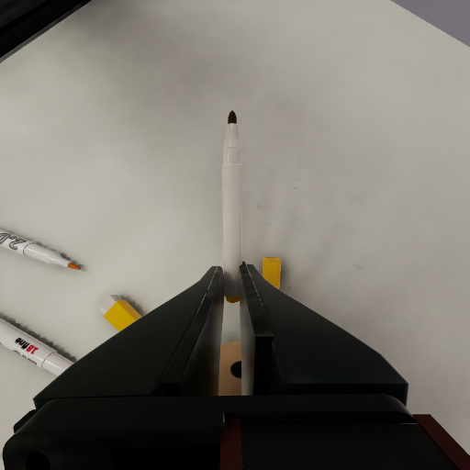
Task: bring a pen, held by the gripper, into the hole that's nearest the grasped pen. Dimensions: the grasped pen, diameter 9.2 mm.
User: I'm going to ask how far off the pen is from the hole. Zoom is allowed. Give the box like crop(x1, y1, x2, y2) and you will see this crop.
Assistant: crop(150, 220, 340, 410)
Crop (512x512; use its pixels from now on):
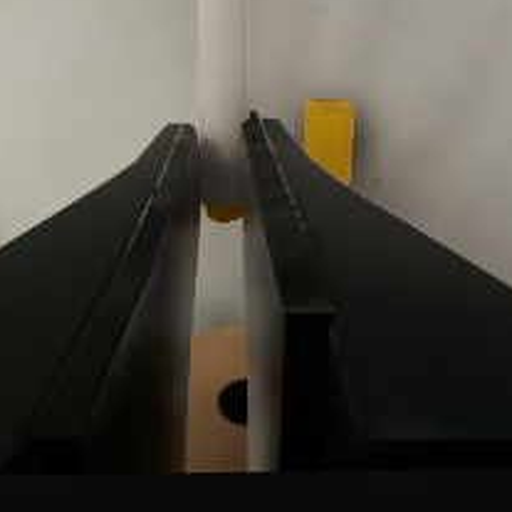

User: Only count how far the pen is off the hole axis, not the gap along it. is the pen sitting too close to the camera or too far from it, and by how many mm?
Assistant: too far from the camera, 8.2 mm

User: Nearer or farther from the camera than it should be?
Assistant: farther

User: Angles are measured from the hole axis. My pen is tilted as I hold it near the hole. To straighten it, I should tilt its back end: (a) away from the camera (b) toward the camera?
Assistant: a

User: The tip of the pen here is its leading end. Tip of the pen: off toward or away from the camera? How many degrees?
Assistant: Away, 2°

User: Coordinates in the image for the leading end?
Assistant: (224, 214)

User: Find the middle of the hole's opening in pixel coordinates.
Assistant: (246, 401)

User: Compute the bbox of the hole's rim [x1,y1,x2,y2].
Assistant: [220, 381, 271, 423]

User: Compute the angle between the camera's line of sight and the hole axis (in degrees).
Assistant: 45

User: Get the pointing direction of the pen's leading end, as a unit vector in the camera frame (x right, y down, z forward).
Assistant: [0.00, 0.97, 0.26]

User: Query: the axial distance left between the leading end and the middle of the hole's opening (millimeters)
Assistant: 34.6

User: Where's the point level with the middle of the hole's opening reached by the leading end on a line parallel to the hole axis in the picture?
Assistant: (227, 368)

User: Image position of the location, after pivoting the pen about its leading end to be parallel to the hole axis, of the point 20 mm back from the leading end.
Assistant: (222, 115)
